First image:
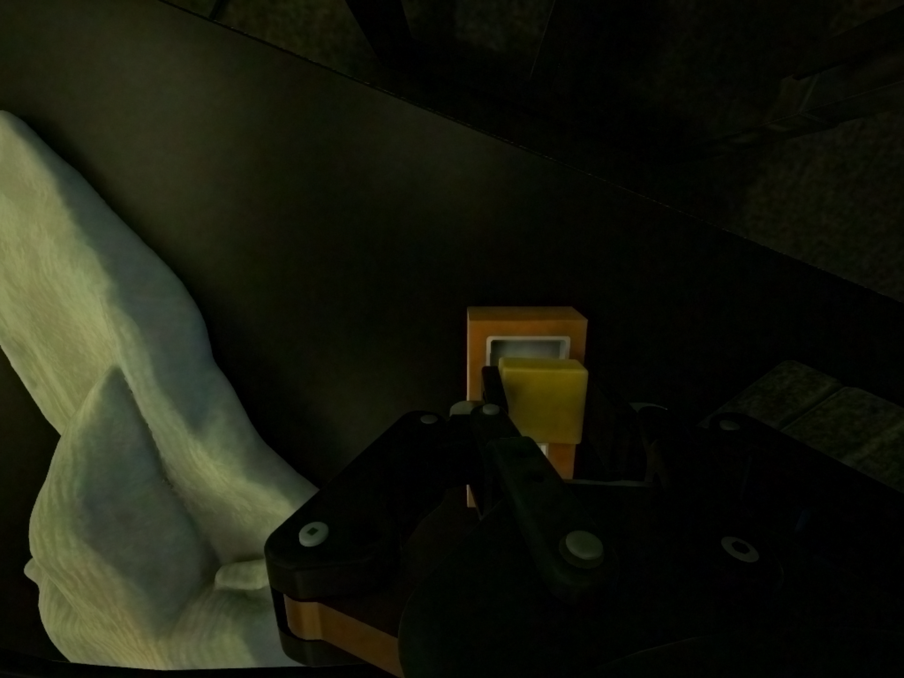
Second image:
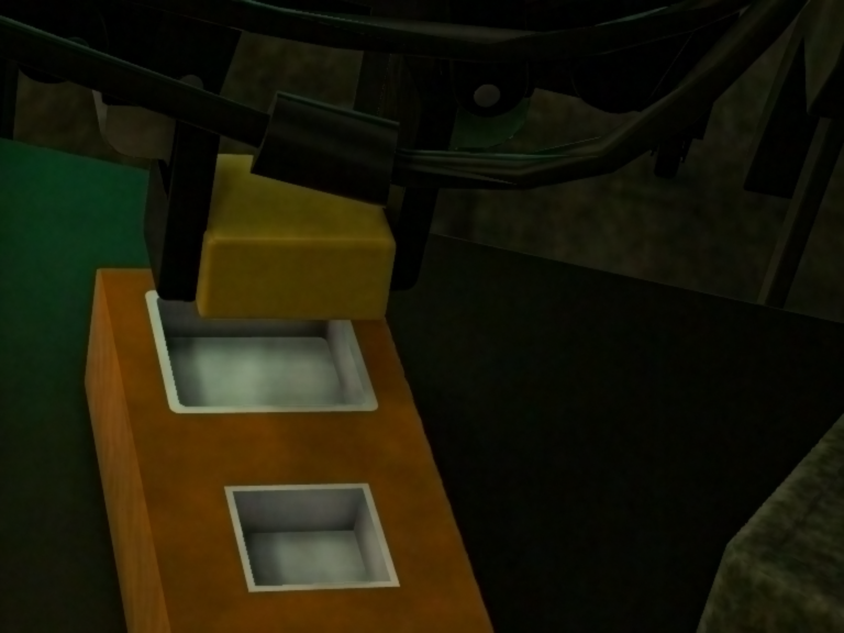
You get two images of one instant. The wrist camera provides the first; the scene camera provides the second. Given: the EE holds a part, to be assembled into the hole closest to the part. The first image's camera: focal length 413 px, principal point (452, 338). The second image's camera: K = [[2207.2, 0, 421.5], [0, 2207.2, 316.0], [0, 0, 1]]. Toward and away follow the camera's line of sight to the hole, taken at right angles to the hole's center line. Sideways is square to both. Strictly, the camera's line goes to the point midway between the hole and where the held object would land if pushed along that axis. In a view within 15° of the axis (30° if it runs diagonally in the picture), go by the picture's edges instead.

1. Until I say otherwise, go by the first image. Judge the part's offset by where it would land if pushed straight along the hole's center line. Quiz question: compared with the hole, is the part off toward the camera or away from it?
Away from it

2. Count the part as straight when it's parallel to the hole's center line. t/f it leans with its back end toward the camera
true

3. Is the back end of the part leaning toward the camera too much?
Yes

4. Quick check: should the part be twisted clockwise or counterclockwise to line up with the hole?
counterclockwise

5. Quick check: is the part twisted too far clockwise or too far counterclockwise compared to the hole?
clockwise

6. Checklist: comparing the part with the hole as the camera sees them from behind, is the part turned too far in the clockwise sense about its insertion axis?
Yes
